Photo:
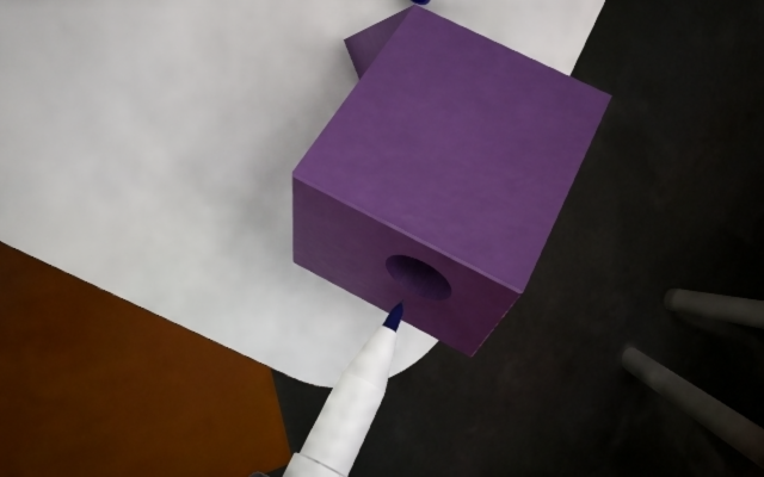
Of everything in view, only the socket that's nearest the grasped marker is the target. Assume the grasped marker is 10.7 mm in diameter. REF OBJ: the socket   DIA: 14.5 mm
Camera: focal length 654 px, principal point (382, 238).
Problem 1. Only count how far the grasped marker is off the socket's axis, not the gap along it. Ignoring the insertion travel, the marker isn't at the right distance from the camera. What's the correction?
Move it farther from the camera.

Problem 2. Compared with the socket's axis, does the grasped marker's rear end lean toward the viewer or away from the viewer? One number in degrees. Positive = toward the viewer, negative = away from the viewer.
-5

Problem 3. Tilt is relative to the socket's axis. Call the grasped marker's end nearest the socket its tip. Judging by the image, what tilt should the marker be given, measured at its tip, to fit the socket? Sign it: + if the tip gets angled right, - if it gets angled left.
3°

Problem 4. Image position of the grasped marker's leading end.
(403, 298)

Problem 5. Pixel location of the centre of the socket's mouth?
(418, 278)

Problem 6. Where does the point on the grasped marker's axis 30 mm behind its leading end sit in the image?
(332, 446)

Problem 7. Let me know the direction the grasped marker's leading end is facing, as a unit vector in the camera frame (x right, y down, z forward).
[0.43, -0.82, 0.38]

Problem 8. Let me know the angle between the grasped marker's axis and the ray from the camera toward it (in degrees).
72 degrees

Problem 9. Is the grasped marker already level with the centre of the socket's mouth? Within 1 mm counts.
No

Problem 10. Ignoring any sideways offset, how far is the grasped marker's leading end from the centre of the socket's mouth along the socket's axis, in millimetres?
7 mm

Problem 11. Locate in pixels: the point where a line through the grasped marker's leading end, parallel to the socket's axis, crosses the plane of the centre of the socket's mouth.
(418, 271)
